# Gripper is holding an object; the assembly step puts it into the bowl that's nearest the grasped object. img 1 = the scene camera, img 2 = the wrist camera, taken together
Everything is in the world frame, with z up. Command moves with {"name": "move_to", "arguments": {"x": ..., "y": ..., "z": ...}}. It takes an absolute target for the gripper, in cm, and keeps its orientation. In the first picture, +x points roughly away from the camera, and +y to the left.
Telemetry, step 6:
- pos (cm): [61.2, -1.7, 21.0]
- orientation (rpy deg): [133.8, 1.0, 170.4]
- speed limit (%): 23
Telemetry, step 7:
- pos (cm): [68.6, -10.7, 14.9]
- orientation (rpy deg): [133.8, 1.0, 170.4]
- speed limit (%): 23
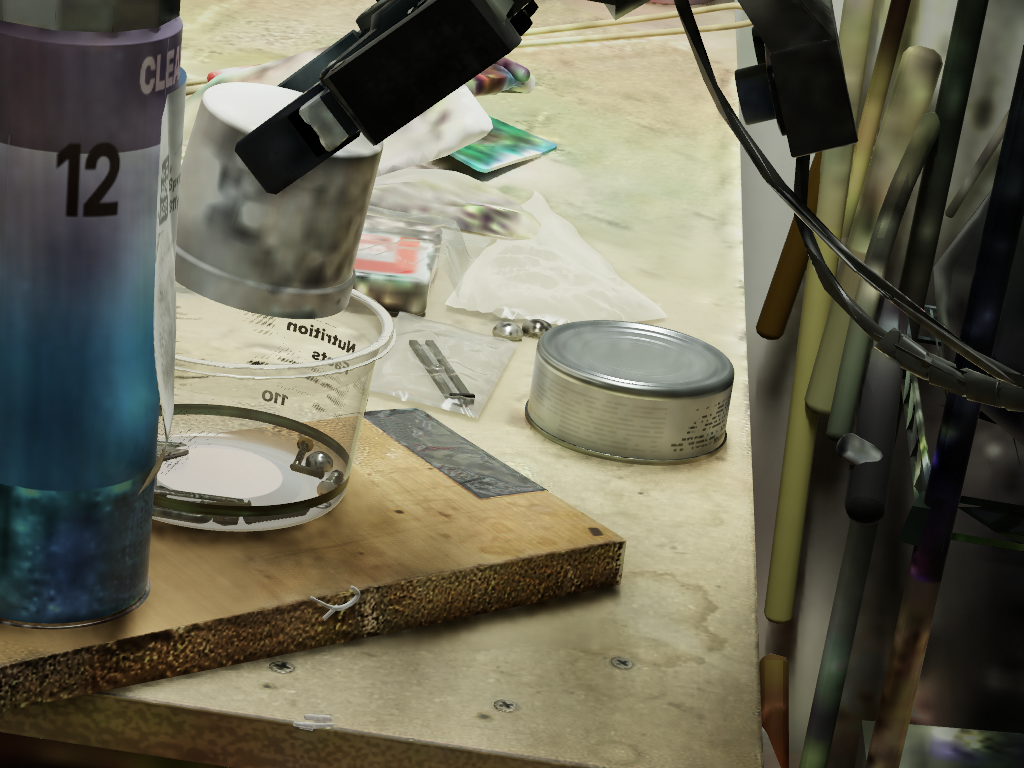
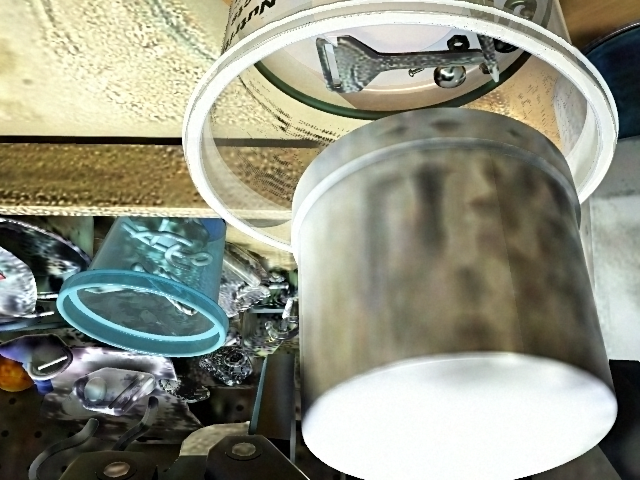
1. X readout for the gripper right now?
68.6
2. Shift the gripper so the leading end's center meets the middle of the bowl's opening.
{"name": "move_to", "arguments": {"x": 69.6, "y": -10.2, "z": 13.2}}
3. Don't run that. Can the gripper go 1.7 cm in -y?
{"name": "move_to", "arguments": {"x": 68.6, "y": -12.4, "z": 14.9}}
